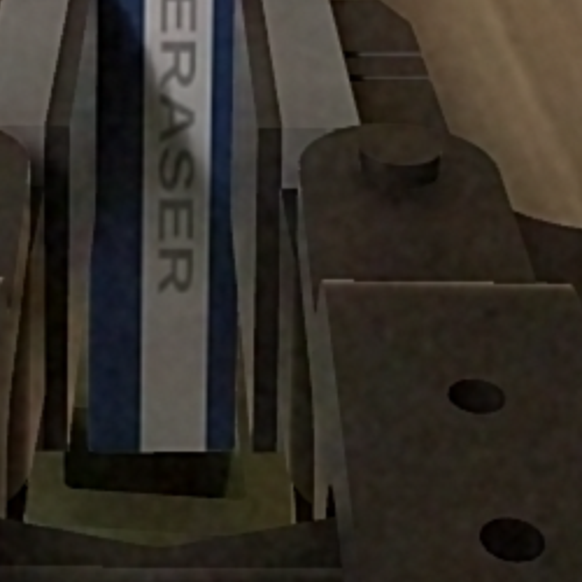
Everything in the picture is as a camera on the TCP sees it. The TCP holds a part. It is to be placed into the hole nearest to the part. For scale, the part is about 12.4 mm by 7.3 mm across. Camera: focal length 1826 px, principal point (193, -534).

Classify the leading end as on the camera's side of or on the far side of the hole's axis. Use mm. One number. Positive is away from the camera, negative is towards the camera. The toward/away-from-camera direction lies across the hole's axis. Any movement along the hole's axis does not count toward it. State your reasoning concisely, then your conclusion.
Leading end at (161, 426), hole at (152, 452)
Gap along the axis ≈ 3.8 mm
Pushed straight in, it lands at (155, 467)
Its miss has a component of 14.3 px towards the camera
Scale that way ≈ 7.81 px/mm
Offset = 14.3 / 7.81 = 1.8 mm
Final answer: -1.8
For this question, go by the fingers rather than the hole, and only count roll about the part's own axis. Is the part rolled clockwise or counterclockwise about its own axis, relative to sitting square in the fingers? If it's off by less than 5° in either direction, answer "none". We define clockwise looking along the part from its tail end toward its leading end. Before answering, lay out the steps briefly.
Across its leading end, its midline runs from (88, 426) to (234, 425)
Square in the fingers, that would run from (88, 425) to (234, 426)
So it's rolled about 1° counterclockwise
Final answer: none
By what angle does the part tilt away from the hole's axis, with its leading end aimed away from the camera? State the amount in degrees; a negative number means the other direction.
+1
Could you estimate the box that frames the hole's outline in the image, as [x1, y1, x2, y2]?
[63, 406, 247, 500]
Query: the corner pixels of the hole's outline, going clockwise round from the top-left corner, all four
(63, 406), (235, 418), (247, 500), (63, 488)
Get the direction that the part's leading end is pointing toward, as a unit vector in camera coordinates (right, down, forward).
[-0.01, 0.99, 0.14]
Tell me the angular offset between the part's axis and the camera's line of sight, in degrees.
54°
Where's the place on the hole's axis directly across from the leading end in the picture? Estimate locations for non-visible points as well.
(158, 411)
